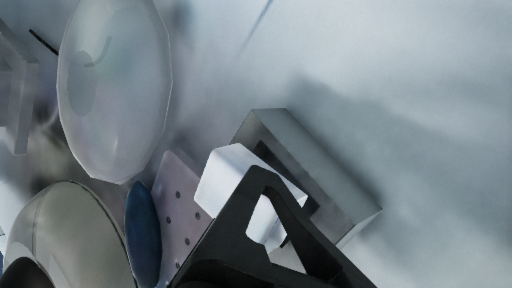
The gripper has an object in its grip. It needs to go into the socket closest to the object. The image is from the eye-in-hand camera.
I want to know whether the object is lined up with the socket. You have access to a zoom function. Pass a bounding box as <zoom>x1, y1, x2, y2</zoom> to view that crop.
<zoom>170, 80, 370, 280</zoom>
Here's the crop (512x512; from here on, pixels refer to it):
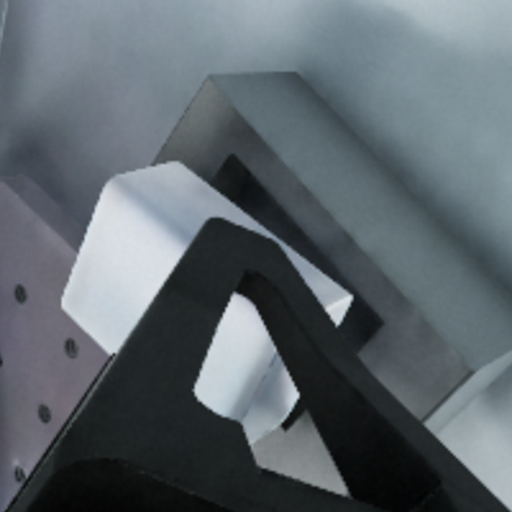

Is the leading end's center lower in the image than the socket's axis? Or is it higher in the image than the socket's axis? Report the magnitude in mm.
higher, 2.2 mm

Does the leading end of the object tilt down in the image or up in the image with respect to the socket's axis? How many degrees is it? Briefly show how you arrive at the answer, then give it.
Leading end at [233, 286]
10 mm back along its center line: [202, 300]
If it were straight, that would be at [200, 296]
The difference has a component of 4.6 px down in the image
At about 5.23 px/mm, that's 4.6 / 5.23 = 0.9 mm
Its tail end leans asin(0.9 / 10) = 5° that way, so its leading end points up in the image
Answer: up, 5 degrees

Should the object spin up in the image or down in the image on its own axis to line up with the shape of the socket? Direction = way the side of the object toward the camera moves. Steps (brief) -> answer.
Across its leading end, its midline runs from [154, 221] to [319, 359]
Matched to the socket, that would run from [161, 207] to [310, 372]
So it's rolled about 10° up in the image
Answer: down

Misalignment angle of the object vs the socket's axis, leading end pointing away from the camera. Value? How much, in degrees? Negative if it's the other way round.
+1

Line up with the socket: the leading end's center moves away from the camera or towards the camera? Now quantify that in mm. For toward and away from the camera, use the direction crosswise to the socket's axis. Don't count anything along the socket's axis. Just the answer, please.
towards, 2.7 mm

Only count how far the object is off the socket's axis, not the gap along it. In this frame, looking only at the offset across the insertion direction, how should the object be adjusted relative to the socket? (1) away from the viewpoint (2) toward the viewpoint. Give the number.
2

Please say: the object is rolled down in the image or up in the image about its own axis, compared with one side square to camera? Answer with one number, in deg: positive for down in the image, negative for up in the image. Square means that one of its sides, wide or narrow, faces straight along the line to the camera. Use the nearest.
-32
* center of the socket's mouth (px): [259, 290]
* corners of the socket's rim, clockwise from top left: [232, 149], [385, 323], [285, 432], [154, 263]
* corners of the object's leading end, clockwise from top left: [180, 157], [355, 293], [286, 419], [130, 280]
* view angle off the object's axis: 40 degrees
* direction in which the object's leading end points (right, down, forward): [0.60, -0.17, 0.78]
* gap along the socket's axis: 4.3 mm
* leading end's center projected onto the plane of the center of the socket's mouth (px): [246, 282]
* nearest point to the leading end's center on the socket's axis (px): [246, 294]
